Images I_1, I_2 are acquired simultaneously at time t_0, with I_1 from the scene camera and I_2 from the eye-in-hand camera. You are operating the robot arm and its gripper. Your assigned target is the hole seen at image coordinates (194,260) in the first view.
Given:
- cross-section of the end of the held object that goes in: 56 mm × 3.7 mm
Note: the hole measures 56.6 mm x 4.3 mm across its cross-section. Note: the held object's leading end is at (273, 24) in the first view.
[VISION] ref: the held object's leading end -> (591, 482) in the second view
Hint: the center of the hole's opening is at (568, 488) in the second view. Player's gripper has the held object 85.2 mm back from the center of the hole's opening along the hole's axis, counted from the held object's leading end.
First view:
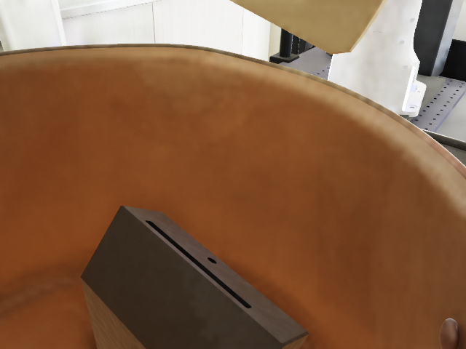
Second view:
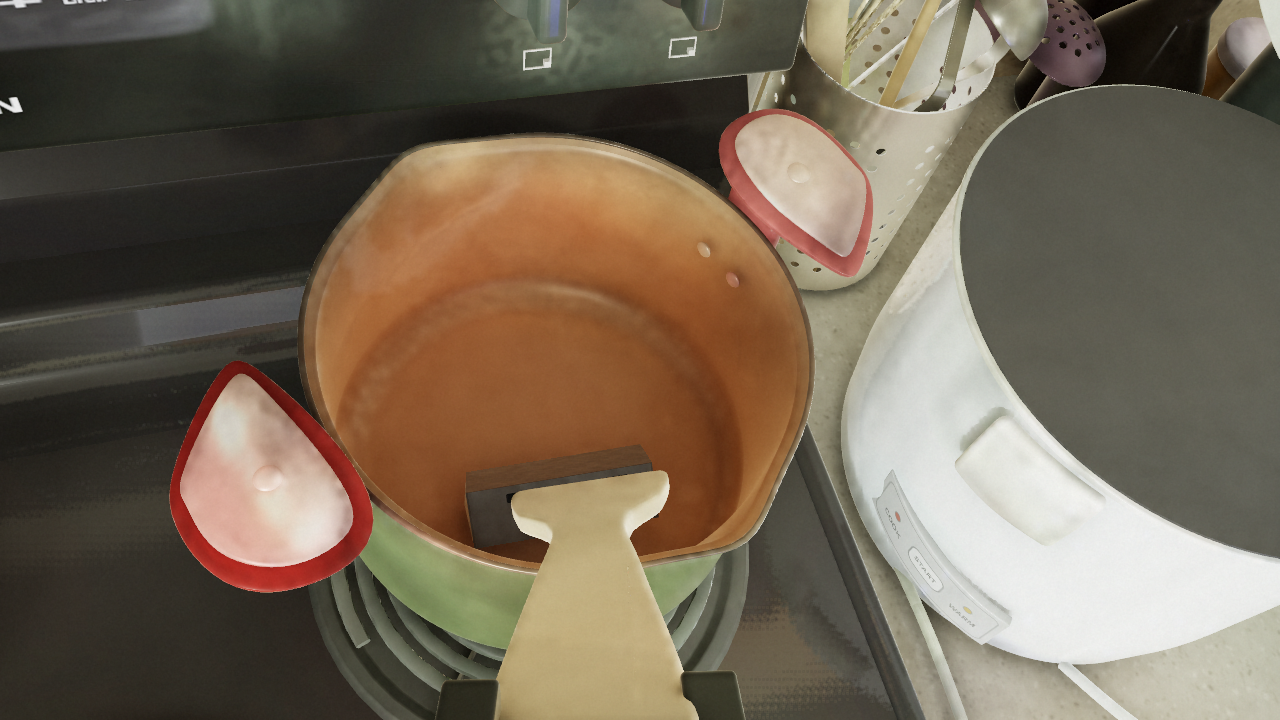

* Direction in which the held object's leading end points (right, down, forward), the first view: [-0.48, 0.83, 0.29]
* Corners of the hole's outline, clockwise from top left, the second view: (505, 494), (628, 473), (629, 482), (506, 503)
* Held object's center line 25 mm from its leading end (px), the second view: (590, 491)
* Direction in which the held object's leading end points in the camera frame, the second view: [-0.04, -0.01, 1.00]
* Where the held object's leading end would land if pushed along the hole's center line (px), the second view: (571, 431)
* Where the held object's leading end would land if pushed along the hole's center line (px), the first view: (141, 252)
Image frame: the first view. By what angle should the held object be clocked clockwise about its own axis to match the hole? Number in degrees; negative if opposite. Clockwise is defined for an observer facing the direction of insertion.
0
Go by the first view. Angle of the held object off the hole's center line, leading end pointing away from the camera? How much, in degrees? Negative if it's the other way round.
+11
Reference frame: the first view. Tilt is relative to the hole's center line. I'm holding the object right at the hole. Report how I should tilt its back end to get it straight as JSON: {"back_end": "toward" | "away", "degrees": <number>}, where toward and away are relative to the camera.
{"back_end": "away", "degrees": 11}
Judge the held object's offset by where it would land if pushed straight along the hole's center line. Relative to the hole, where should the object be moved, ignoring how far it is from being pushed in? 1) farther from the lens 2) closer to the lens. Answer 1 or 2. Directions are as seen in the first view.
1
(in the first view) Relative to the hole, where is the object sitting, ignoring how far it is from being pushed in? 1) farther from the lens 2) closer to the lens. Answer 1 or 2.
2
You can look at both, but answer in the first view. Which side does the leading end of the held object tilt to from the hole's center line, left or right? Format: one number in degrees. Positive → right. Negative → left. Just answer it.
+1
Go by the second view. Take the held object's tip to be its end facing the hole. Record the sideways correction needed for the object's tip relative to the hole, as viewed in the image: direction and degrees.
Left, 3°
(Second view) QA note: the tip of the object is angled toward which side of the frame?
Right
